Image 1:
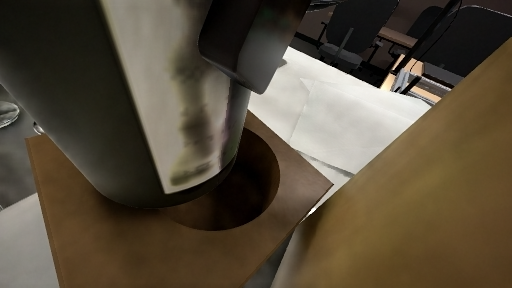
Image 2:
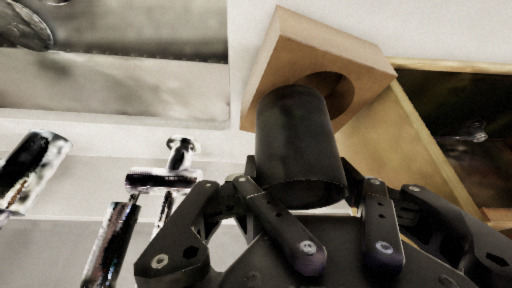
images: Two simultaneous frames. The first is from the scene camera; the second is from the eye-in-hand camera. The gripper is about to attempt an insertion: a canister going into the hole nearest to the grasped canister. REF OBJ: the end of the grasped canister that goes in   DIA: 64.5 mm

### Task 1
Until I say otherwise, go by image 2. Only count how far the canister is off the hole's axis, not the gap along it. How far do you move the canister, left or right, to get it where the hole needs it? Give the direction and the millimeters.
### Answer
24 mm right

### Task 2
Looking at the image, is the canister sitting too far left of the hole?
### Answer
Yes

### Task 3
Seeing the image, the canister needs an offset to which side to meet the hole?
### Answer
The right
